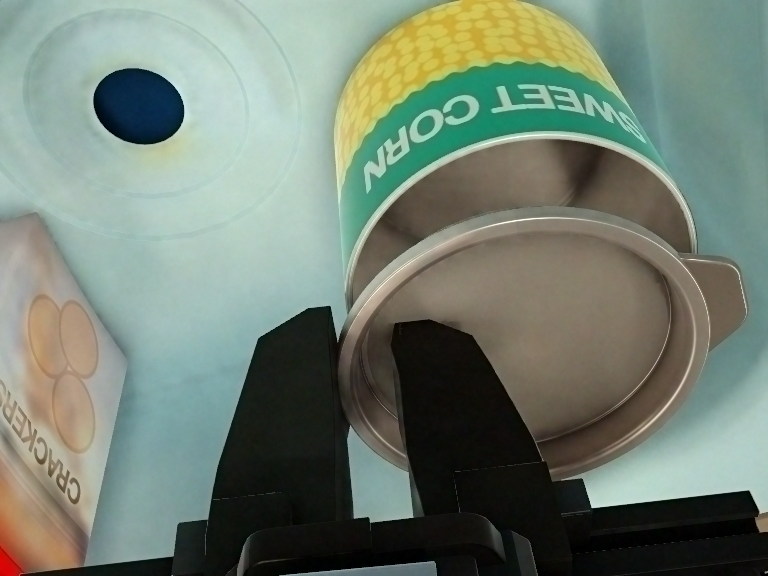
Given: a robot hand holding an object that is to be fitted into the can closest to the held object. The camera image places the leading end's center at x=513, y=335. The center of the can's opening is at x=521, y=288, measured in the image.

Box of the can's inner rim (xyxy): [353, 140, 690, 404]
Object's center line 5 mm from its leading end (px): x=518, y=355
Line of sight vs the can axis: 41°
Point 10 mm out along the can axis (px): x=533, y=327
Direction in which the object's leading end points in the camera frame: [-0.07, -0.63, 0.78]
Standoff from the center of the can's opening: 2.7 mm
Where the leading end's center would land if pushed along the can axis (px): x=510, y=325
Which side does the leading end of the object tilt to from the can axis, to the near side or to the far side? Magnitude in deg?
1° to the far side
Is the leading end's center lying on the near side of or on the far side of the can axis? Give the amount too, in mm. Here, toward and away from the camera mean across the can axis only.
7.6 mm to the far side
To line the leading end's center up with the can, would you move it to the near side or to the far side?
Near side
